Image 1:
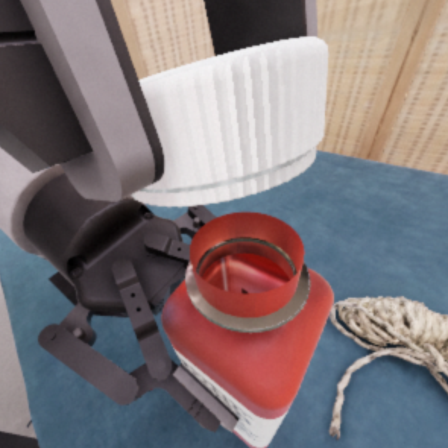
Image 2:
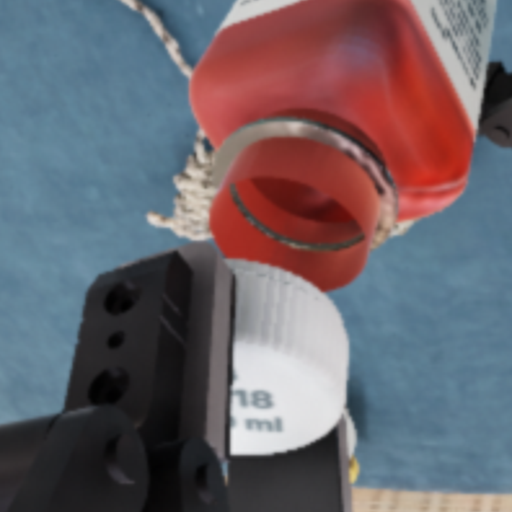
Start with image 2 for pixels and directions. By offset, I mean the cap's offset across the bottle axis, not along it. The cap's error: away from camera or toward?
Toward the camera.

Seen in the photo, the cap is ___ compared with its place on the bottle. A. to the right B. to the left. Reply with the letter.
B

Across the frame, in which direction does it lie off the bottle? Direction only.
left

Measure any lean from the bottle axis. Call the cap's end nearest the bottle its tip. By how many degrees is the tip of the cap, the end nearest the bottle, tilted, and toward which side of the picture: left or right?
11° to the left
